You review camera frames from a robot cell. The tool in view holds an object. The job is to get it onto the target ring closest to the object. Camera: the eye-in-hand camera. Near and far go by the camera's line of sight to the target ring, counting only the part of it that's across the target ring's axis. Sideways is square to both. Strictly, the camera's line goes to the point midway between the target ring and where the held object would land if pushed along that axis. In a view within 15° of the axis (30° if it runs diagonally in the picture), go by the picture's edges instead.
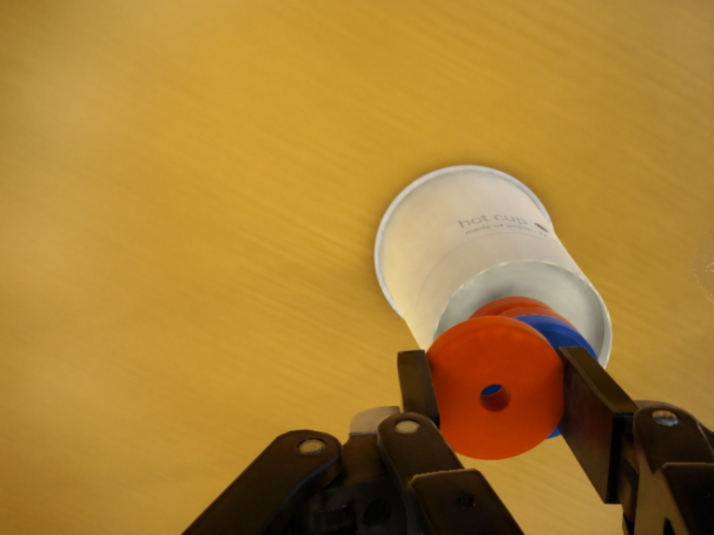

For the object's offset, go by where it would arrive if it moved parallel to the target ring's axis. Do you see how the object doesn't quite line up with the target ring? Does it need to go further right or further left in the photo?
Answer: It needs to go further right.

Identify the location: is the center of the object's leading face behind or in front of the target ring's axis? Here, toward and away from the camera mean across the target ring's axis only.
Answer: in front

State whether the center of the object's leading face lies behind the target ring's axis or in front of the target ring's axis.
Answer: in front

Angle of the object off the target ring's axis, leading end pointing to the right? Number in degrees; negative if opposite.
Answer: +1

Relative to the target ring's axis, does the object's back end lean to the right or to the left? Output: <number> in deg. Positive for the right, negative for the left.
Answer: -1

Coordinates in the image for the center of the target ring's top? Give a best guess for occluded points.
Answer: (537,386)

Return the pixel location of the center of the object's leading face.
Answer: (487,379)

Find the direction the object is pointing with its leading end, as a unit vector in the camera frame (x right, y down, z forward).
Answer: [0.00, -0.30, 0.96]

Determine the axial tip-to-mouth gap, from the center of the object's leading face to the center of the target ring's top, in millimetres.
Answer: 11.7 mm

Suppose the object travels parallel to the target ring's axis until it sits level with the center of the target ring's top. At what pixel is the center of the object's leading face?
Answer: (478,360)

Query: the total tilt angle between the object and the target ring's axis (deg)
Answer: 1°
